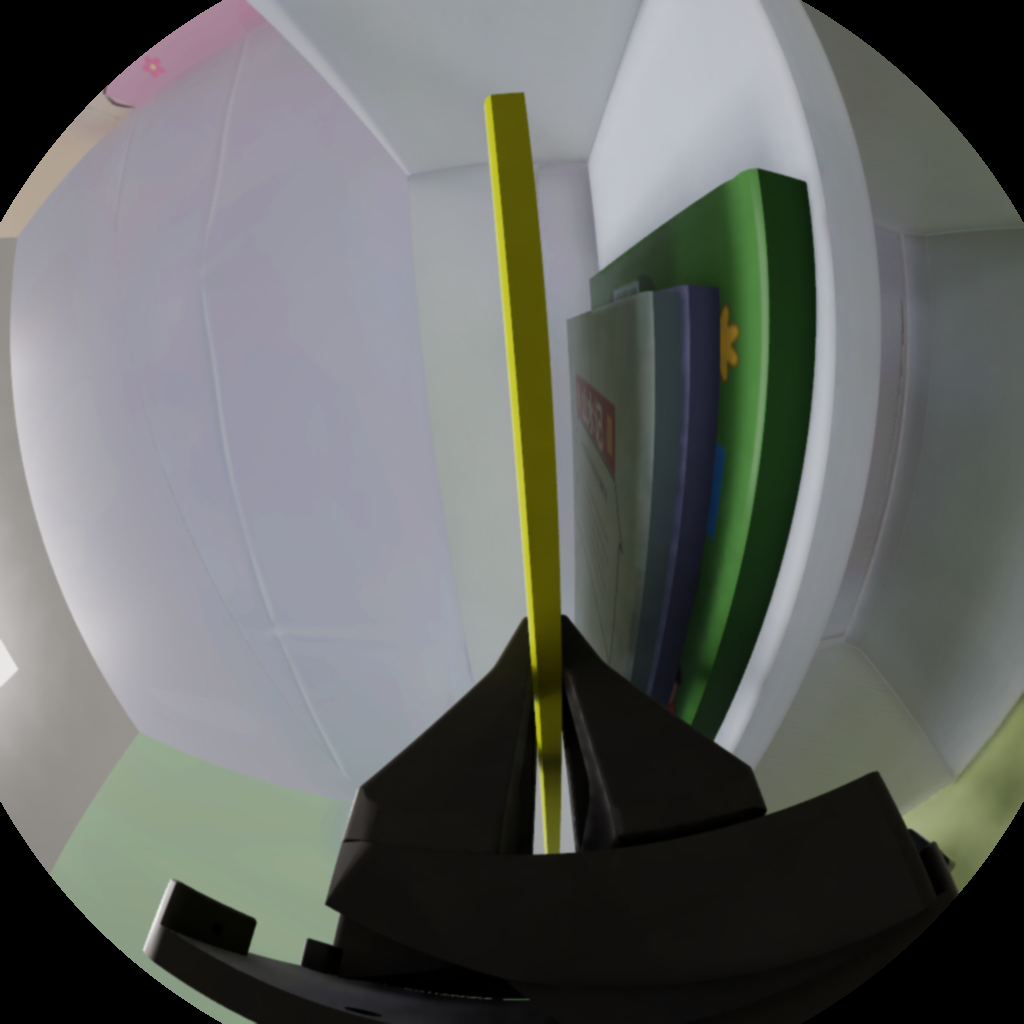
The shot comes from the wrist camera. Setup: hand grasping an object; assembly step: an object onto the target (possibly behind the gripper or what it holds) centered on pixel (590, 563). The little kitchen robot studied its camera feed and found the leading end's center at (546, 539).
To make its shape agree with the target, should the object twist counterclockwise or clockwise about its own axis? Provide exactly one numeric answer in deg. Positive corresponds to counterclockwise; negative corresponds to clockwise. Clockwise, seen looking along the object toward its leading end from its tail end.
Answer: -1
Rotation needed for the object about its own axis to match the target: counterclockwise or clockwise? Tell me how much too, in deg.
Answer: 1° clockwise
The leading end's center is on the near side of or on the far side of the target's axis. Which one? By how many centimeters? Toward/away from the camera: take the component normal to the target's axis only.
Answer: Unclear from this view: somewhere between 1.20 cm to the near side and 0.20 cm to the far side. I'd look again from closer, or from another side.
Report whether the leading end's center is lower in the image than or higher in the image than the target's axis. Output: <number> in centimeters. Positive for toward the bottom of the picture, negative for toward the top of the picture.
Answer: -1.03
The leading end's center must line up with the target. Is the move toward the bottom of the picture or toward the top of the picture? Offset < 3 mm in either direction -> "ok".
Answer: Down
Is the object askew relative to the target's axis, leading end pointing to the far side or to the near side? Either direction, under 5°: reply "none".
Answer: none
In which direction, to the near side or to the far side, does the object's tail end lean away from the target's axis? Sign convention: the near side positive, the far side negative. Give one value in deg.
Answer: 1
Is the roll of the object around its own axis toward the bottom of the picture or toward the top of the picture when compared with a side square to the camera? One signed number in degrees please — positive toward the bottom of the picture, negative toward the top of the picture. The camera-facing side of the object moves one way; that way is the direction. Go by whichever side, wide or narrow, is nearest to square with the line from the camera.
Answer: 28
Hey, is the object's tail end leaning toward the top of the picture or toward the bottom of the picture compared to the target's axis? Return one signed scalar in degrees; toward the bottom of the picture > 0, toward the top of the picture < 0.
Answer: 0
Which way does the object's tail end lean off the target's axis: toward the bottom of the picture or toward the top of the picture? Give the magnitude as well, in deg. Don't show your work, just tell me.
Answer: 0°
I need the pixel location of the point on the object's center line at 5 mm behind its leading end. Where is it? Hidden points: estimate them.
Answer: (533, 540)
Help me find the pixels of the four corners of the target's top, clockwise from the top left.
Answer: (565, 319), (639, 288), (595, 827), (574, 626)
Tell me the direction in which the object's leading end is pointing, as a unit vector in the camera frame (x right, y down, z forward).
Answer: [1.00, -0.06, -0.06]
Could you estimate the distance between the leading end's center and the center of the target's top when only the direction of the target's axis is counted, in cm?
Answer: 1.72
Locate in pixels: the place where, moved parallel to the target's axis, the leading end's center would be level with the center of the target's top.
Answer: (591, 536)
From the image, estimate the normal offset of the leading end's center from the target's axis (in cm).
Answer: 1.36
